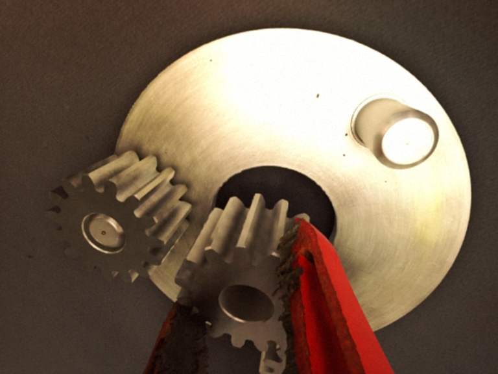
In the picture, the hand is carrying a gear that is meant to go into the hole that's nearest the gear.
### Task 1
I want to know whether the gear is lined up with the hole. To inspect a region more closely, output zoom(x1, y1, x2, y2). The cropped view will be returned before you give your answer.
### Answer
zoom(180, 90, 420, 330)
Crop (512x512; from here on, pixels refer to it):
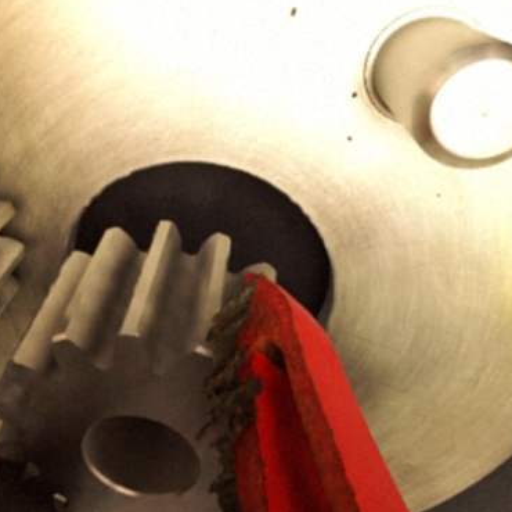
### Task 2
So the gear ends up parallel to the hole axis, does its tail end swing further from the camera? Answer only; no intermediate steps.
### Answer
no
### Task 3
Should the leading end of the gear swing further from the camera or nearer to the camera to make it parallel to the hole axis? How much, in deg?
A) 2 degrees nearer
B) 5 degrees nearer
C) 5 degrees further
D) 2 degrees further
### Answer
C
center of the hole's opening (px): [193, 291]
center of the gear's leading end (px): [171, 330]
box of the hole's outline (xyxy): [63, 162, 334, 397]
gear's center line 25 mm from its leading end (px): [140, 457]
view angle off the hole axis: 33 degrees
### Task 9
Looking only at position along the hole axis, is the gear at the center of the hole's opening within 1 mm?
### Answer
no
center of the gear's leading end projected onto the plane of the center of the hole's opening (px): [181, 288]
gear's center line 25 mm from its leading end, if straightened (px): [144, 447]
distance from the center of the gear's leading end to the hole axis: 2.2 mm
